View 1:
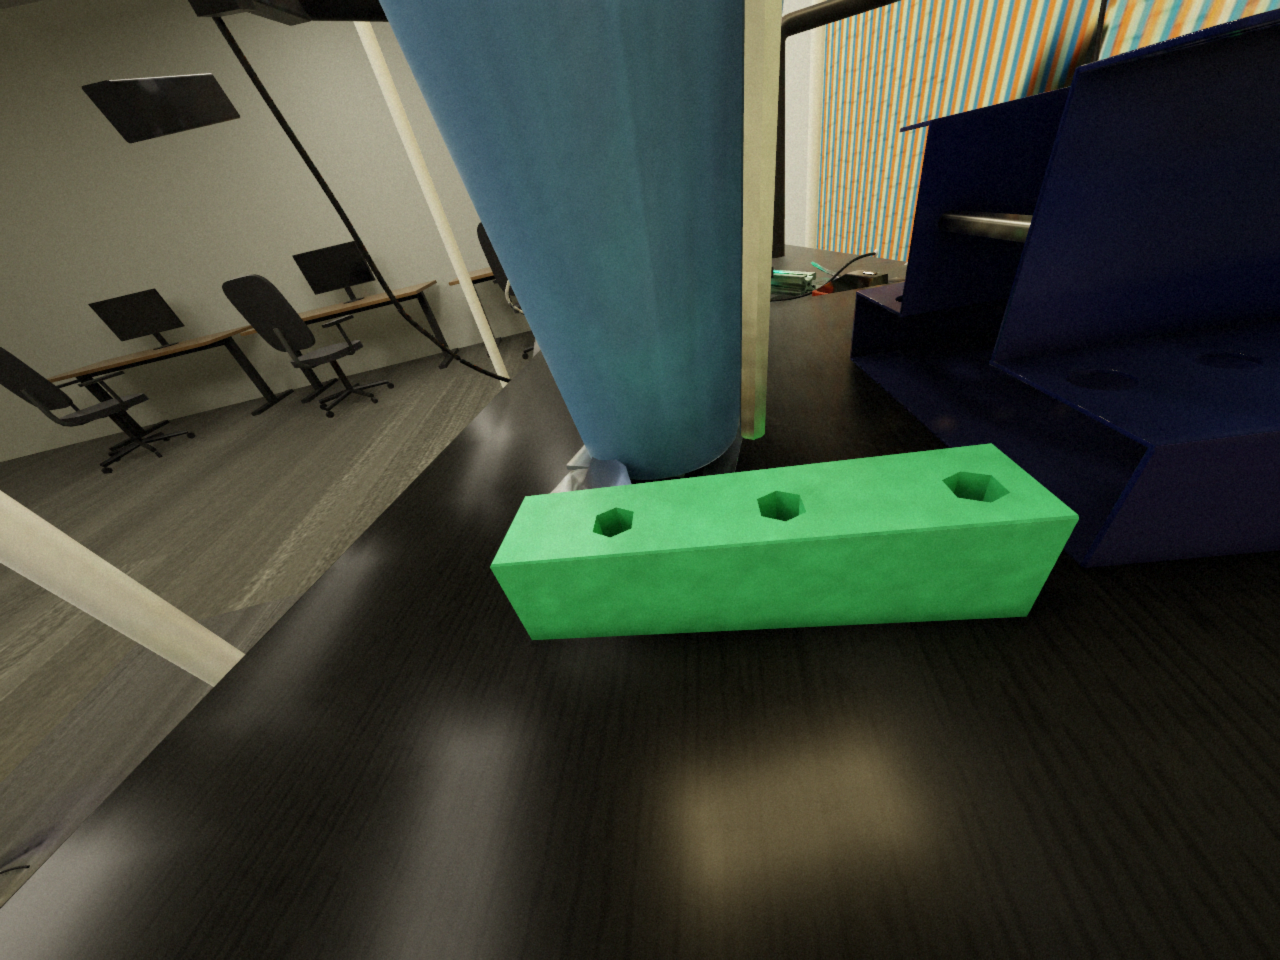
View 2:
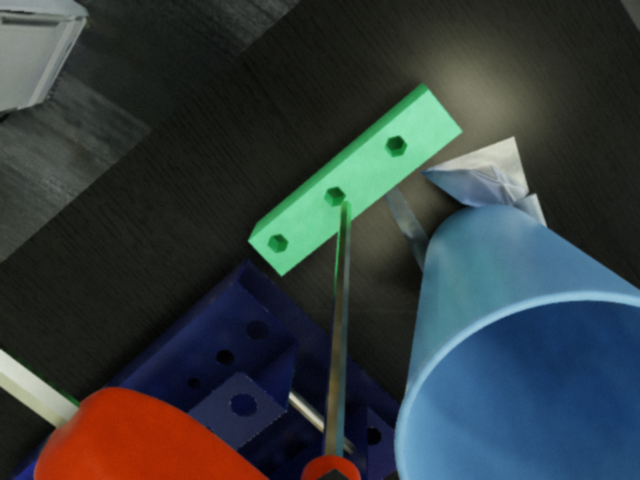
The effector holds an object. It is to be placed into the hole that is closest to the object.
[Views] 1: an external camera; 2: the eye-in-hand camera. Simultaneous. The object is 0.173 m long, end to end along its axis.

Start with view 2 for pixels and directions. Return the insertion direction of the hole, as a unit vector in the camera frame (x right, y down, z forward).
[0.06, -0.35, 0.93]
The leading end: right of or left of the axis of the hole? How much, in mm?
5 mm right
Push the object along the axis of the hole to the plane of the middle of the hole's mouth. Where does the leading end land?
[346, 194]
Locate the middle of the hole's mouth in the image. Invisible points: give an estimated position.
[334, 196]
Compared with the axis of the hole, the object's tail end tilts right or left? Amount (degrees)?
1° left
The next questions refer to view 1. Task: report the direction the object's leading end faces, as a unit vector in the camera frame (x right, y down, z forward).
[0.12, 0.84, 0.54]
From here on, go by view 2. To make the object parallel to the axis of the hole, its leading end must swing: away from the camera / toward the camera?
away
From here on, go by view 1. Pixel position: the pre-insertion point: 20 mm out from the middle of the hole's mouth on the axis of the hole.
[780, 409]
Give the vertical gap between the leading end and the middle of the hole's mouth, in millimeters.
14
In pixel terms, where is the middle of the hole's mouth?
[780, 505]
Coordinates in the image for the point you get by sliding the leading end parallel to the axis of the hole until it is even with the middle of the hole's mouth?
[754, 499]
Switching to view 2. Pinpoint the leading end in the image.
[345, 204]
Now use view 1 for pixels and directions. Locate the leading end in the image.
[751, 435]
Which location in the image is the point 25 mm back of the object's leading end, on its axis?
[756, 279]
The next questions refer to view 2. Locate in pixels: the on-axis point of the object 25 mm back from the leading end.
[342, 230]
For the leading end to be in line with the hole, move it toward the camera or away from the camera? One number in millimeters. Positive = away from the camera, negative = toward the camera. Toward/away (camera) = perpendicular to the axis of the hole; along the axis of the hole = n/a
2
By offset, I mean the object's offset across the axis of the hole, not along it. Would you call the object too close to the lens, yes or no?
Yes
